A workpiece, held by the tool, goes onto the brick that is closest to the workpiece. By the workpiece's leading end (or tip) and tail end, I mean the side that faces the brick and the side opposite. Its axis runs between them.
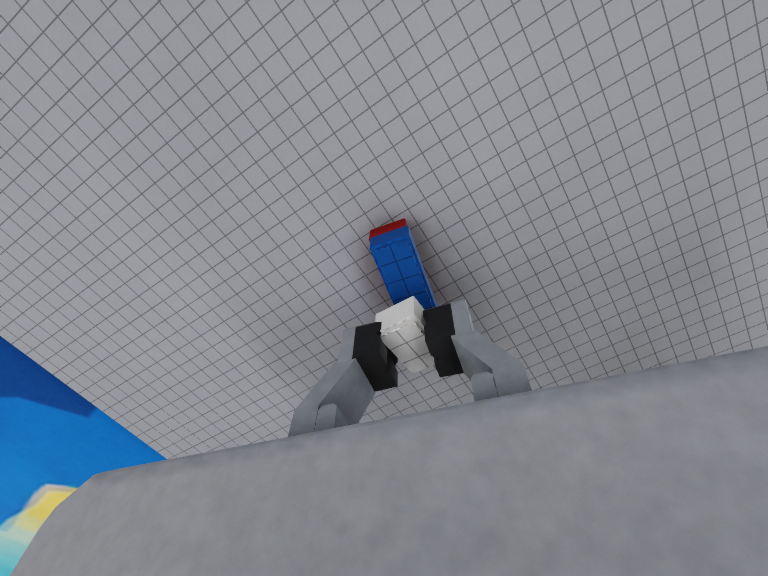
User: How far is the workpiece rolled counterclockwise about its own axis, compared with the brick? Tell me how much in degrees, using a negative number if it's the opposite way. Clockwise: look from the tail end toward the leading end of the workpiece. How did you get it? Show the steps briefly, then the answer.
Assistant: Across its leading end, its midline runs from (393, 334) to (430, 317)
Matched to the brick, that would run from (391, 331) to (432, 320)
So it's rolled about 13° counterclockwise
Answer: 13
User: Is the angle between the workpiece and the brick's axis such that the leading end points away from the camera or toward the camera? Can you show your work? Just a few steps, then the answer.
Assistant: If it were straight, the workpiece would be seen about 35° from end-on
It's seen about 43° from end-on
Its tail end leans 43 - 35 = 8° away from the camera, so its leading end points toward the camera
Answer: Toward
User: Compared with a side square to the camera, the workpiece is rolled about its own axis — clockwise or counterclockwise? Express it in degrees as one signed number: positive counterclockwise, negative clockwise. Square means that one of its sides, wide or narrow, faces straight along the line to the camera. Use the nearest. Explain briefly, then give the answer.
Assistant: Across its leading end, its midline runs from (393, 334) to (430, 317)
Square to the camera, that would run from (390, 327) to (433, 325)
So it's rolled about 30° counterclockwise
Answer: 30
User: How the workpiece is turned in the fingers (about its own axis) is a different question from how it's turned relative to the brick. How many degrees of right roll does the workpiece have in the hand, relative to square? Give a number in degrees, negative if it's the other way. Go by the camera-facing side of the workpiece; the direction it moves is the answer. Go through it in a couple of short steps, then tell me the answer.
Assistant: Across its leading end, its midline runs from (393, 334) to (430, 317)
Square in the fingers, that would run from (391, 331) to (433, 321)
So it's rolled about 14° left
Answer: -14
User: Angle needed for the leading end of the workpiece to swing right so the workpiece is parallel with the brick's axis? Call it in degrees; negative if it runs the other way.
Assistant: -1
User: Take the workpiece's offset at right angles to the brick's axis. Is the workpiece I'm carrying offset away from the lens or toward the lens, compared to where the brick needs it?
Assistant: It's offset away from the lens.
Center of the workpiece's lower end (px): (411, 326)
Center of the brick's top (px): (409, 296)
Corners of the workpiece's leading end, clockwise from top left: (375, 314), (413, 295), (447, 337), (410, 353)
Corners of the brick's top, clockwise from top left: (372, 251), (407, 239), (443, 335), (411, 344)
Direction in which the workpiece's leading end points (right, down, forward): [0.03, -0.61, 0.79]
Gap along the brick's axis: 16.0 mm
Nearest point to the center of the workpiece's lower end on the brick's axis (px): (411, 318)
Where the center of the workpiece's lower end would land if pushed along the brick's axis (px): (410, 302)
